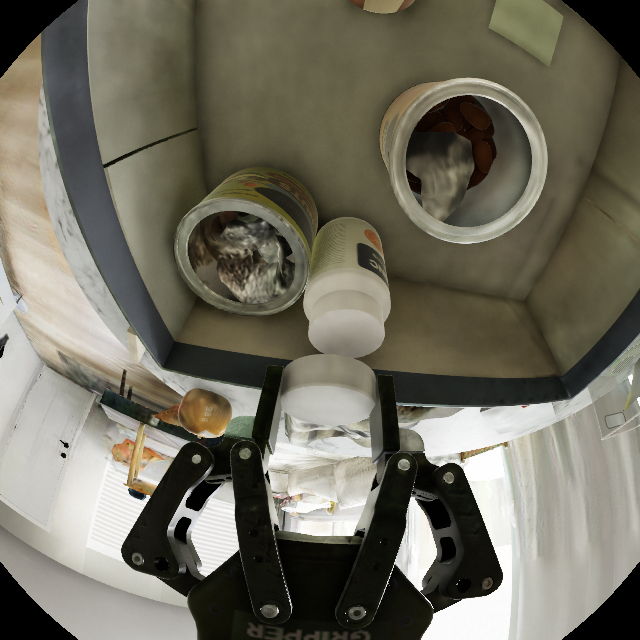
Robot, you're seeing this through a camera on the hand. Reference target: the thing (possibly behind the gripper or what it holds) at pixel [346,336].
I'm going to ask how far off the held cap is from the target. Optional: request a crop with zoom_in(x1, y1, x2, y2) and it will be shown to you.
zoom_in(260, 270, 440, 450)
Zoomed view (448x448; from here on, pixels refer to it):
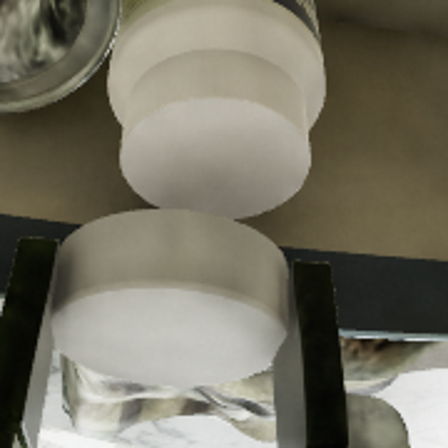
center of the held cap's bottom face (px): [171, 275]
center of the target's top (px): [214, 165]
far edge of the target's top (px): [210, 221]
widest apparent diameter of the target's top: 191 px
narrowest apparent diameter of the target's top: 122 px
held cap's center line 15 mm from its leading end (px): [166, 342]
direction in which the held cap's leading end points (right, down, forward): [0.08, -0.73, 0.67]
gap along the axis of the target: 23.1 mm

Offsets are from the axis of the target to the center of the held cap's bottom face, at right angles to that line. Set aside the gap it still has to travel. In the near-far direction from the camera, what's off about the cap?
It's too far from the camera.

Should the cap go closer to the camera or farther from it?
Closer

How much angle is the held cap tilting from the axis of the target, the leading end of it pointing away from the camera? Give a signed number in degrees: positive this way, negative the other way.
-1

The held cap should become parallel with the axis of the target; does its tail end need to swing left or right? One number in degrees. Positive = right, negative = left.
0
